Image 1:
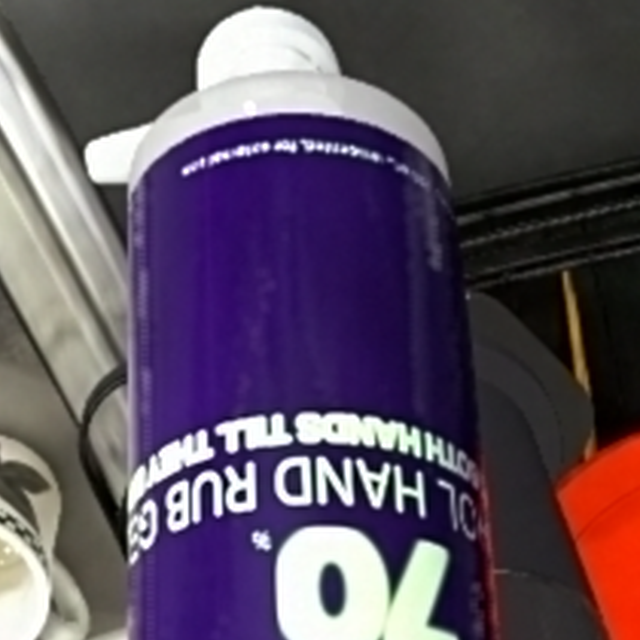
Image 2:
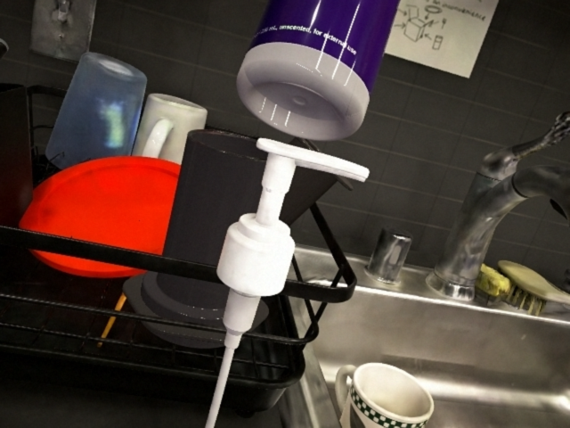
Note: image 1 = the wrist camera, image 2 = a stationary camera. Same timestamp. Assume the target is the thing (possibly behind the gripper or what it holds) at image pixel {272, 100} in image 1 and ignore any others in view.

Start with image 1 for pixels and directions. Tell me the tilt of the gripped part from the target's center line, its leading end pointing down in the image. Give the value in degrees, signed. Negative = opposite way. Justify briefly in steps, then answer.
Leading end at (287, 163)
50 mm back along its center line: (305, 446)
If it were straight, that would be at (308, 276)
The difference has a component of 196.2 px down in the image
At about 7.17 px/mm, that's 196.2 / 7.17 = 27.4 mm
Its rear end leans asin(27.4 / 50) = 33° that way, so its leading end points up in the image
So: -33

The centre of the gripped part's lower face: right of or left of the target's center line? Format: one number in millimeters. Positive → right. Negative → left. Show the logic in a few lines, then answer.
Leading end at (287, 163), target at (272, 100)
Gap along the axis ≈ 42.6 mm
Pushed straight on, it lands at (274, 103)
Its miss has a component of 1.9 px right
Scale that way ≈ 5.6 px/mm
Offset = 1.9 / 5.6 = 0.3 mm
So: 0.3

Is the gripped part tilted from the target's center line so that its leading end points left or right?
left

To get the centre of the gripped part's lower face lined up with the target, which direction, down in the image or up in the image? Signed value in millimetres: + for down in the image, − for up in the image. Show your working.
Leading end at (287, 163), target at (272, 100)
Gap along the axis ≈ 42.6 mm
Pushed straight on, it lands at (274, 103)
Its miss has a component of 2.7 px down in the image
Scale that way ≈ 5.16 px/mm
Offset = 2.7 / 5.16 = 0.5 mm
So: -0.5
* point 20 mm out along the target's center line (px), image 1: (278, 125)
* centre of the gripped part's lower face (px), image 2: (295, 113)
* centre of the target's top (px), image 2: (265, 222)
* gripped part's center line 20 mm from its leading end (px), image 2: (312, 65)
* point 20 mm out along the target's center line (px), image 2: (279, 173)
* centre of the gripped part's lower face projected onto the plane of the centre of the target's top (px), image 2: (265, 221)
